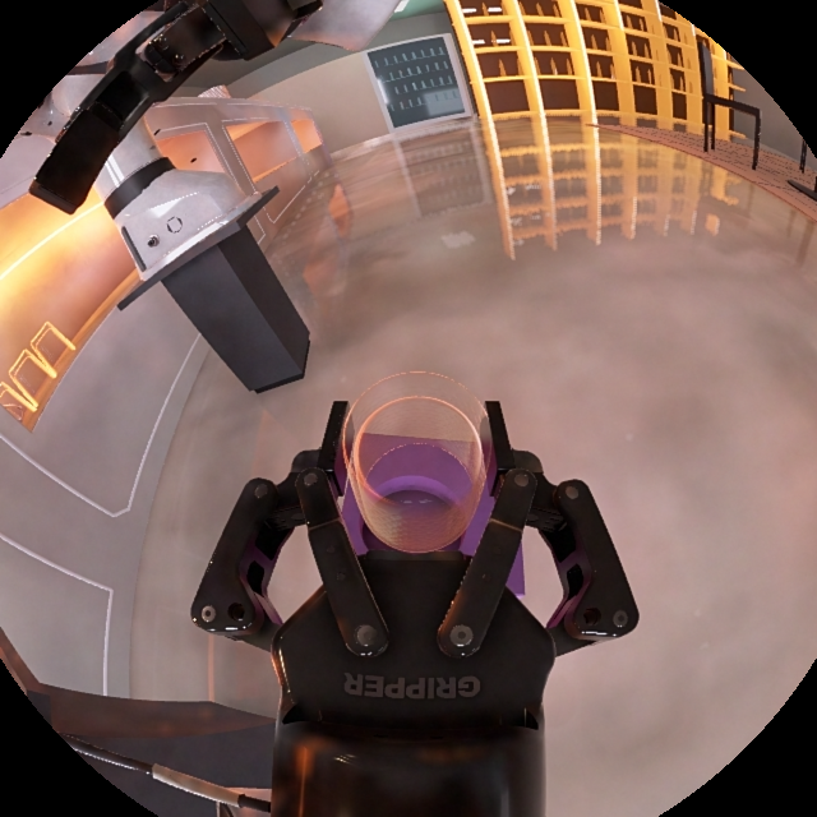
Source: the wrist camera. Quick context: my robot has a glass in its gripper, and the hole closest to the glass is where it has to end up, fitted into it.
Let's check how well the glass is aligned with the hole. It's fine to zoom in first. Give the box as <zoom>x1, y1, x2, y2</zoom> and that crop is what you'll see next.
<zoom>240, 310, 570, 640</zoom>
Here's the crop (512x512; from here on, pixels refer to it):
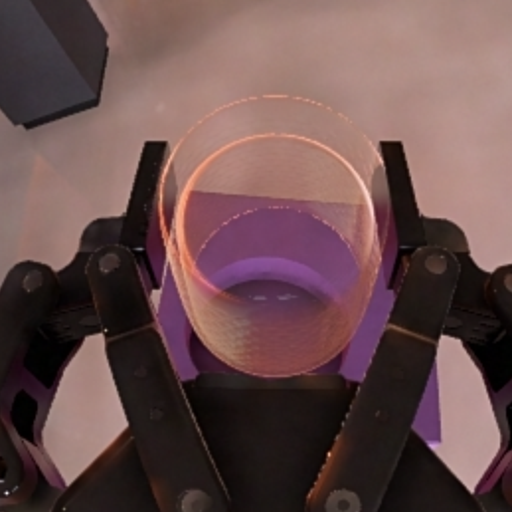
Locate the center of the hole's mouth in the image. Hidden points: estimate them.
(268, 327)
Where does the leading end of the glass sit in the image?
(275, 286)
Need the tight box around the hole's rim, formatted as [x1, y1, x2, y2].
[184, 257, 350, 406]
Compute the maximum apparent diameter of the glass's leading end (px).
181
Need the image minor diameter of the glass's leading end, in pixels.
173
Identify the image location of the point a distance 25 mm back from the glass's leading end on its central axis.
(275, 268)
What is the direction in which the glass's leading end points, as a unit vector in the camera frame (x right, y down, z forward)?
[0.03, 0.51, 0.86]
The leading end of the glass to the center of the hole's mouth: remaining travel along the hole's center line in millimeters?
35 mm
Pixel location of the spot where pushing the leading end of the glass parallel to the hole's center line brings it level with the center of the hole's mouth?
(271, 320)
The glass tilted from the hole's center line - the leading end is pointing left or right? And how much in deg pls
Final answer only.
2° right
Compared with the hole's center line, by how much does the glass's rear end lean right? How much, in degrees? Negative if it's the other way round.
-2
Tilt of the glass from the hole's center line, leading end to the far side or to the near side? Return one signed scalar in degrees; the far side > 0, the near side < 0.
13
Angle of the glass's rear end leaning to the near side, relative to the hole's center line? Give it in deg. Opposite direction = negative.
13
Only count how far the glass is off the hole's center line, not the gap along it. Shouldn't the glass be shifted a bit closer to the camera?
Yes
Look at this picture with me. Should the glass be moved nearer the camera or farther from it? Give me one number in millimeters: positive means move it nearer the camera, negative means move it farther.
+4 mm
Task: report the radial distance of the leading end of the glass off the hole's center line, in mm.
4
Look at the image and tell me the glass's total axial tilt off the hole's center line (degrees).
13
